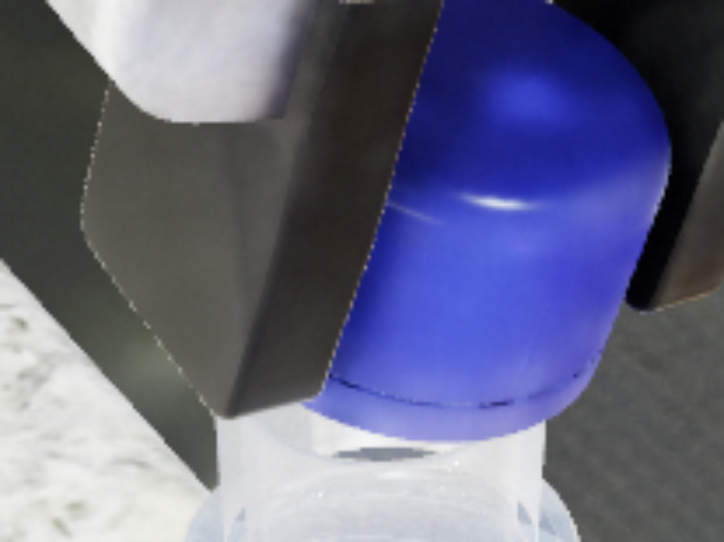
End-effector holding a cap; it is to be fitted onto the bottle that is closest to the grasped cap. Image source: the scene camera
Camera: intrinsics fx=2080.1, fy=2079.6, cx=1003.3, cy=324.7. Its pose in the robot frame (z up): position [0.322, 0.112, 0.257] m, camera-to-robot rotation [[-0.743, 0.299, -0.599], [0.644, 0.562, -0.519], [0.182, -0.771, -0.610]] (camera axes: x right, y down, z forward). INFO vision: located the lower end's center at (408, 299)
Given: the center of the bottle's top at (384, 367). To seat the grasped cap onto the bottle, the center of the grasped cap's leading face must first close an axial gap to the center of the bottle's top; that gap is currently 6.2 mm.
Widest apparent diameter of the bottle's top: 334 px
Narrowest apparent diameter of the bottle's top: 208 px
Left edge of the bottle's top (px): (211, 367)
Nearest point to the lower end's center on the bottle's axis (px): (384, 306)
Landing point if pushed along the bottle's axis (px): (407, 359)
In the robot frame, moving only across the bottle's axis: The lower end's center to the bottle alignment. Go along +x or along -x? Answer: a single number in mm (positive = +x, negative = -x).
2
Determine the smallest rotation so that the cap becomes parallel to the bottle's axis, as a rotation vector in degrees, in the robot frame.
[10, 9, 0]
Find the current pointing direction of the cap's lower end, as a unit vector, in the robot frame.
[0.15, -0.17, -0.97]
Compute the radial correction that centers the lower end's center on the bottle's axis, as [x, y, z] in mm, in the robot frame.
[2.0, 0.0, 0.0]
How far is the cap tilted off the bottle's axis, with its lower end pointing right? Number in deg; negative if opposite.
-12
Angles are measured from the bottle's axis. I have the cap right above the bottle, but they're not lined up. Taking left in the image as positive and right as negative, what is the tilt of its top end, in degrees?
-12°
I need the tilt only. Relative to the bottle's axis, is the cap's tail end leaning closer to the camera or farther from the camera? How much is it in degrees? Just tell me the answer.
Closer, 4°
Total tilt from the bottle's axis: 13°
